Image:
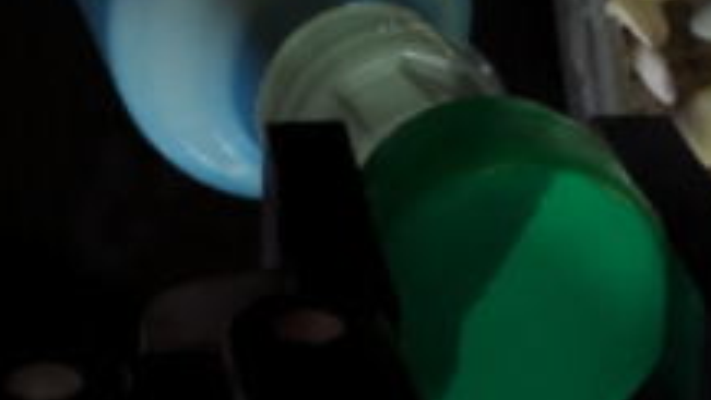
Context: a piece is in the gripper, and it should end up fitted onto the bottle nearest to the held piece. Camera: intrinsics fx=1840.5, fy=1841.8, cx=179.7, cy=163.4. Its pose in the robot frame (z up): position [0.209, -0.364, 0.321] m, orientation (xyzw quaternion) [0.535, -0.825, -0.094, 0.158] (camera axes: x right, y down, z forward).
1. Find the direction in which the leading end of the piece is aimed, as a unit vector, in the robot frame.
[-0.09, -0.10, -0.99]

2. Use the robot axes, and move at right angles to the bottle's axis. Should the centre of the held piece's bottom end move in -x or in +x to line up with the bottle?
-x

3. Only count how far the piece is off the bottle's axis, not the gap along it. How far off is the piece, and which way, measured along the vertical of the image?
2 mm toward the top

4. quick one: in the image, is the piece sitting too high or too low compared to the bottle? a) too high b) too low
a

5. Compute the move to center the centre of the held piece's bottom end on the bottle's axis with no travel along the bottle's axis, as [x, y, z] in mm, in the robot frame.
[-1.8, 0.4, 0.0]

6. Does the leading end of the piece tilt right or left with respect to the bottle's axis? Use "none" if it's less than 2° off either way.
Right

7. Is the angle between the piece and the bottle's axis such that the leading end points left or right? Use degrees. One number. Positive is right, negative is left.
7
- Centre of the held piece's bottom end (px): (480, 231)
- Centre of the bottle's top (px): (441, 200)
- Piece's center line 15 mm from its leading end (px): (515, 290)
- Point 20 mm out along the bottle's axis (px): (509, 281)
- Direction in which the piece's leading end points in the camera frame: [-0.03, -0.29, 0.96]
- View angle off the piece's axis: 22°
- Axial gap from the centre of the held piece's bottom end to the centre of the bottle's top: 13 mm
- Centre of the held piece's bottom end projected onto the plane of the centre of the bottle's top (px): (439, 183)
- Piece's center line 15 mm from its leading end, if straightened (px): (538, 297)
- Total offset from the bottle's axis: 2 mm
